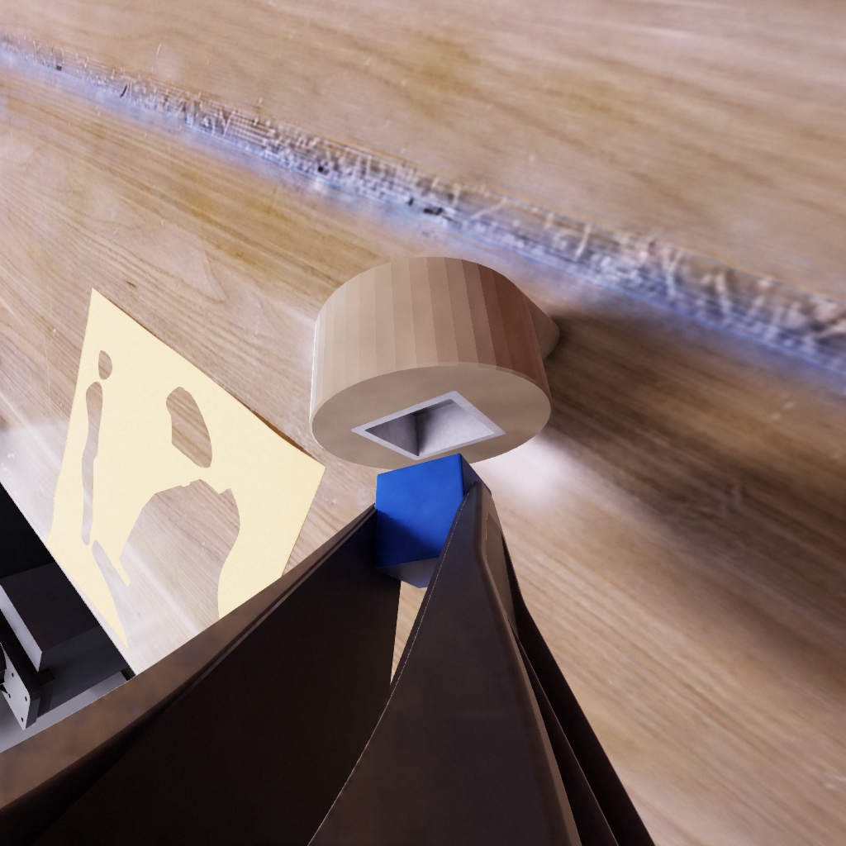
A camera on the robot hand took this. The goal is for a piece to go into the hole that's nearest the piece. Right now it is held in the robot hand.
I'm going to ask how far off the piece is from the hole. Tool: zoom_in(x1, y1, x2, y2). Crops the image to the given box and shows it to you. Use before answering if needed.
zoom_in(320, 320, 590, 590)
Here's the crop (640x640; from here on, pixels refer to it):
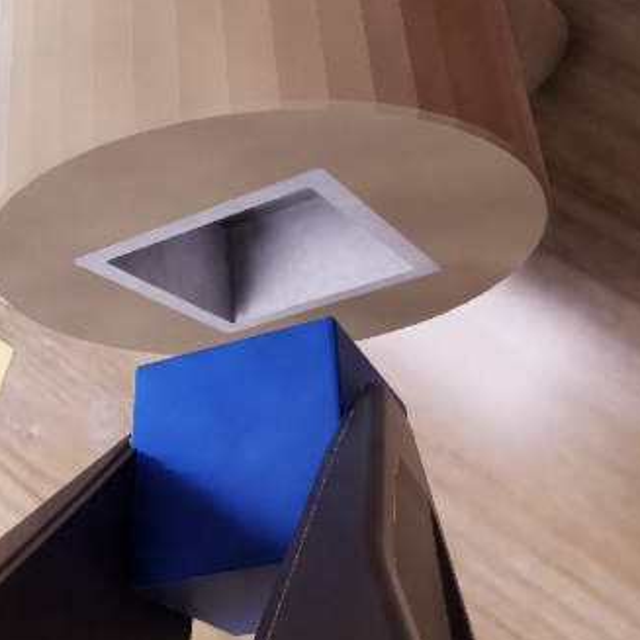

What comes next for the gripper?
Swing the piece's back end 3° to the right and 10° further from the camera, pivoting on its leading end. Twist it 7° anticlockwise, as seen from its back end. Shift the piece 5.0 mm nearer to the camera. Then guide it straight in.

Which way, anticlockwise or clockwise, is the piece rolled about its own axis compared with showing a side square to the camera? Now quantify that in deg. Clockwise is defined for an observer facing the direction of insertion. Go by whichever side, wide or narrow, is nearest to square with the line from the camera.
Anticlockwise, 24°
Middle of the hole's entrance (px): (265, 265)
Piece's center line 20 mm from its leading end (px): (282, 550)
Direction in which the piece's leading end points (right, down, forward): [-0.02, -0.81, 0.59]

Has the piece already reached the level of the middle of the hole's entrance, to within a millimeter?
No
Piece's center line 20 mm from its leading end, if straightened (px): (291, 557)
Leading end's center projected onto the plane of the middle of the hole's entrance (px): (266, 281)
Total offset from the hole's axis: 5.0 mm
